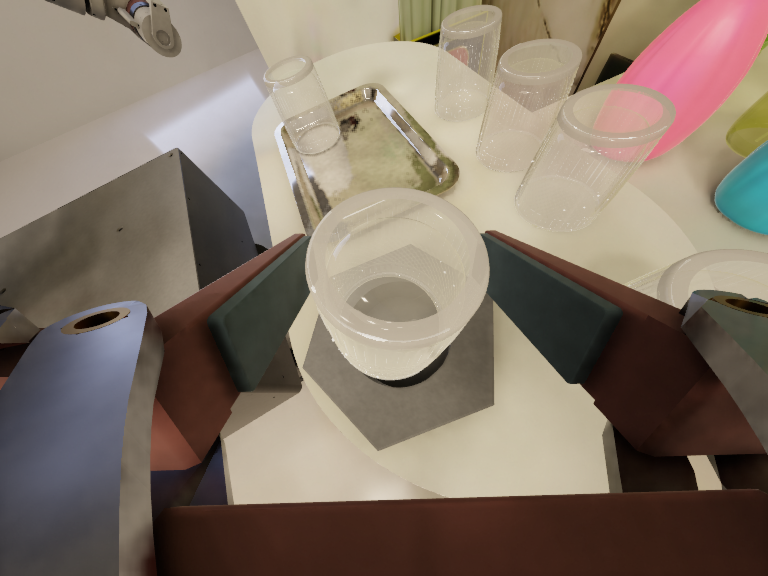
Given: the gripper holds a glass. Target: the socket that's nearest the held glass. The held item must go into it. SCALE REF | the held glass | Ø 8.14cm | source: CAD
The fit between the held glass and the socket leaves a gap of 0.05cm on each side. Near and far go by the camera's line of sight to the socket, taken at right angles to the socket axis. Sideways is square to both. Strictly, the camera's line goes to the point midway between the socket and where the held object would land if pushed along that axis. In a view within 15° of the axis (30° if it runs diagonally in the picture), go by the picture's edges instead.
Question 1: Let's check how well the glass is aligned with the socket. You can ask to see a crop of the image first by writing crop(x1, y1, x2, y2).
crop(300, 240, 510, 450)
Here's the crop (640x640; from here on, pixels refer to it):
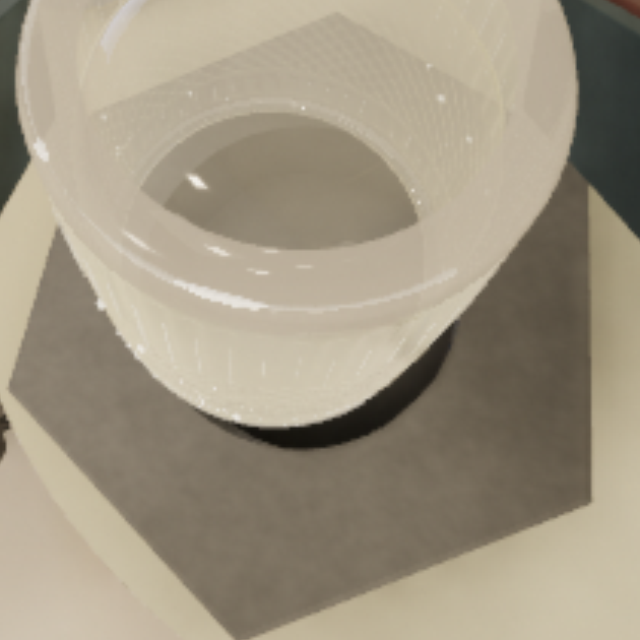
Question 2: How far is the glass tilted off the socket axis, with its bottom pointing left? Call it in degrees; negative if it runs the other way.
9.5
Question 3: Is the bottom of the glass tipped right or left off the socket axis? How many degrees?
9.5 degrees left
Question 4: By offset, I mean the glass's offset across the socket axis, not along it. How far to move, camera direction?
5 mm toward the camera.
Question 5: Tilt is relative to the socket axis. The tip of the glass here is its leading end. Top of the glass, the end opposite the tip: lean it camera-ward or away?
Away
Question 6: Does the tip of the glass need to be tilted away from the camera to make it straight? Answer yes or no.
no
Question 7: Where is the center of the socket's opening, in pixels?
(295, 271)
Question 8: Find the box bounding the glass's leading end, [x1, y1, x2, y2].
[105, 100, 439, 427]
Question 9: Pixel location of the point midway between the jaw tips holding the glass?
(286, 31)
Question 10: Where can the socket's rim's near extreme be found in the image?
(381, 428)
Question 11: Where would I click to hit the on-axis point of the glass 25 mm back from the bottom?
(276, 215)
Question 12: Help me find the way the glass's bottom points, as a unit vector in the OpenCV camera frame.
[-0.01, 0.41, 0.91]
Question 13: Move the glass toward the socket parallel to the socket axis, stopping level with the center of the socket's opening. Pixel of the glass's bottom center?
(279, 258)
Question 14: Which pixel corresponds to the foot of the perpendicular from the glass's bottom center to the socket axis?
(290, 261)
